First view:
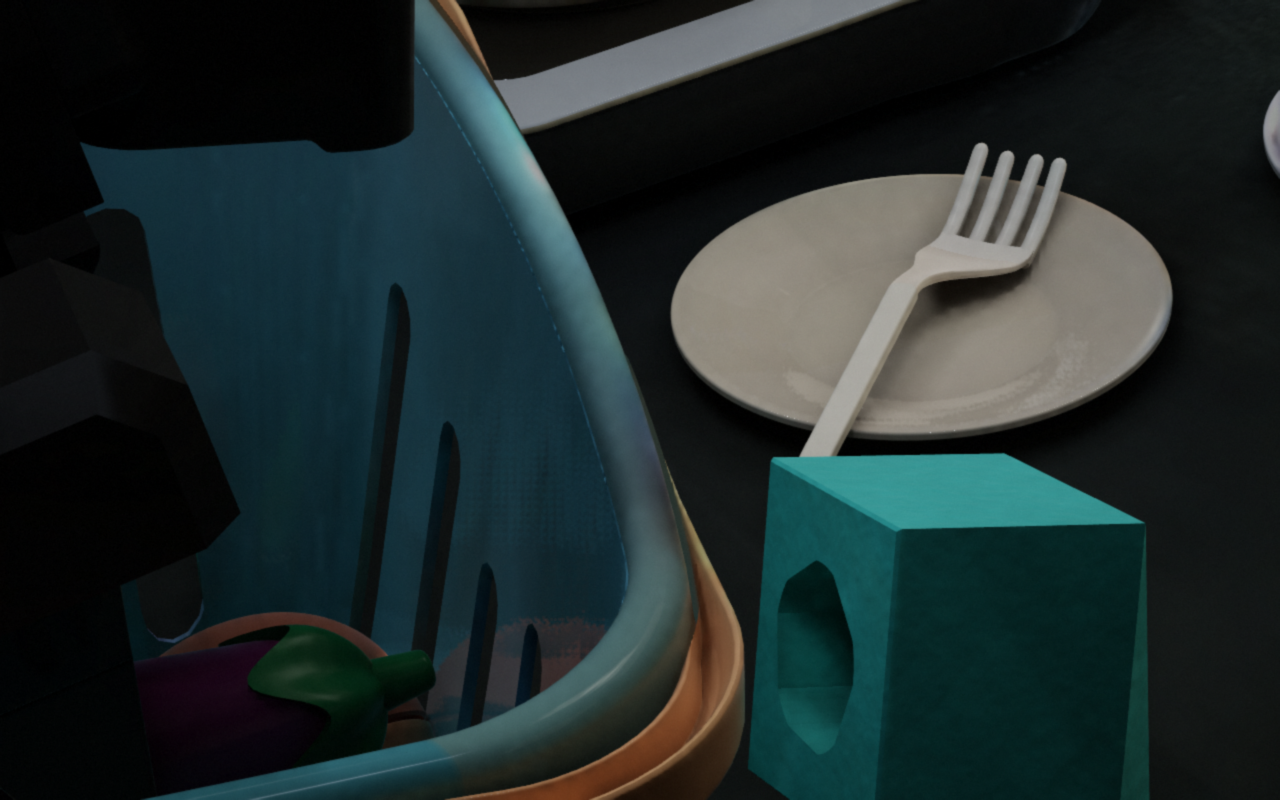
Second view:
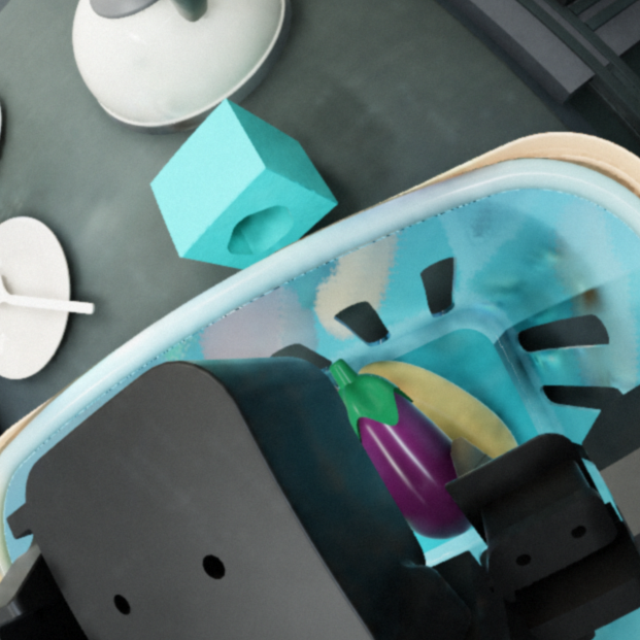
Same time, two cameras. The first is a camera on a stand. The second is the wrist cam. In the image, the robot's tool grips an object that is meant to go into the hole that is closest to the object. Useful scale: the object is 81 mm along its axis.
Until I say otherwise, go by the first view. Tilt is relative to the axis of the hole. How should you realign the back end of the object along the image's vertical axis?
Tilt it up
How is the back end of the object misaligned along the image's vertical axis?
Tilted down
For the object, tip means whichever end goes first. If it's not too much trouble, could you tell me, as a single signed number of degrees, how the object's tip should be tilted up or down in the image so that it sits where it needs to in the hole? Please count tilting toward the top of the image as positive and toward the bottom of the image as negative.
-17°
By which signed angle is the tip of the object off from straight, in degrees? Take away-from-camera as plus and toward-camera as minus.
-7°
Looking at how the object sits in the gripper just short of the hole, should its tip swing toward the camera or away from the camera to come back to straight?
Its tip should swing 7° away from the camera.
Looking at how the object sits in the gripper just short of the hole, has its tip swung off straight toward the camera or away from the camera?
Its tip has swung 7° toward the camera.
